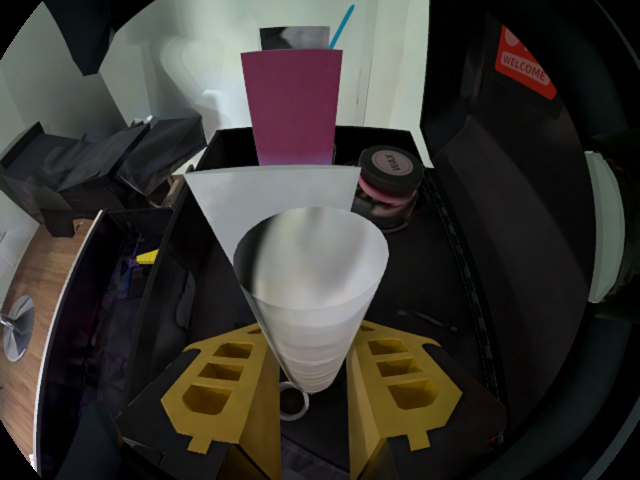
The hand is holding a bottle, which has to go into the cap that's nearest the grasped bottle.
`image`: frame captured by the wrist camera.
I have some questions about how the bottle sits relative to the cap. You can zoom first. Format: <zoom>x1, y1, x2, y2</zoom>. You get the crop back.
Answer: <zoom>220, 310, 350, 440</zoom>
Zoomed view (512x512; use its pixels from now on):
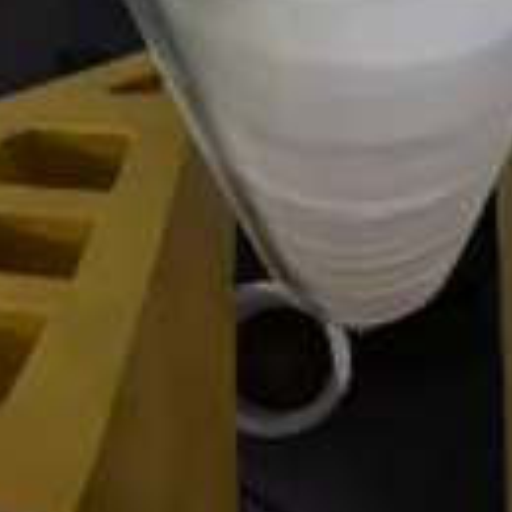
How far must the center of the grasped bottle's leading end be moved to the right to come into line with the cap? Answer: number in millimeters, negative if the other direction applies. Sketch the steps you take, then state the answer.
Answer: Leading end at (358, 276), cap at (267, 359)
Gap along the axis ≈ 5.0 mm
Pushed straight in, it lands at (358, 278)
Its miss has a component of 89.2 px to the right
Scale that way ≈ 6.95 px/mm
Offset = 89.2 / 6.95 = 12.8 mm
Answer: -12.8
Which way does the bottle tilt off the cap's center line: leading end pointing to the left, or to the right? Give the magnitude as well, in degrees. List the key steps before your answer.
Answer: Leading end at (358, 276)
50 mm back along its center line: (358, 155)
If it were straight, that would be at (352, 233)
The difference has a component of 5.5 px to the right
At about 10.51 px/mm, that's 5.5 / 10.51 = 0.5 mm
Its rear end leans asin(0.5 / 50) = 1° that way, so its leading end points to the left
Answer: 1° left
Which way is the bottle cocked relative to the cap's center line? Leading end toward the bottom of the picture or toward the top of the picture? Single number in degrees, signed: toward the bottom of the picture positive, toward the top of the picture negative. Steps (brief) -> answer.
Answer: Leading end at (358, 276)
50 mm back along its center line: (358, 155)
If it were straight, that would be at (352, 233)
The difference has a component of 79.0 px toward the top of the picture
At about 9.98 px/mm, that's 79.0 / 9.98 = 7.9 mm
Its rear end leans asin(7.9 / 50) = 9° that way, so its leading end points toward the bottom of the picture
Answer: +9
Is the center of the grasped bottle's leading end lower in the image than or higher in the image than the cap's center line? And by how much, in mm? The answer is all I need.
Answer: 12.7 mm higher
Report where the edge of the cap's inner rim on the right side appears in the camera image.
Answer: (333, 361)
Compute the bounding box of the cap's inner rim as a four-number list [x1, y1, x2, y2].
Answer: [203, 298, 333, 419]
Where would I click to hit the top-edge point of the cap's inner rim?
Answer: (269, 297)
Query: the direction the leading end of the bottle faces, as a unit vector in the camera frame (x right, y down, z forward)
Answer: [-0.03, 0.72, 0.70]
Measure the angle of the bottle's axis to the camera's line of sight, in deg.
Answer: 14
